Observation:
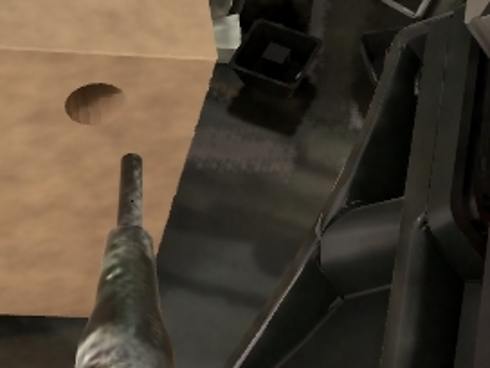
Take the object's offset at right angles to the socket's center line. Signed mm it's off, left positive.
-5.6 mm

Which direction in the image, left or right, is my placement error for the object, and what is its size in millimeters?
Right, 5.6 mm

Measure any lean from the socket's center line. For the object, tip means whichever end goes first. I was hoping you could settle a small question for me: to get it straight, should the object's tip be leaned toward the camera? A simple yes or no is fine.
Yes

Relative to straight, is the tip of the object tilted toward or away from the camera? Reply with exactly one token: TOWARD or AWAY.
AWAY

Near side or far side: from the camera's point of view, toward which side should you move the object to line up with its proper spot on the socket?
Near side

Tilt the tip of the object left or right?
Left
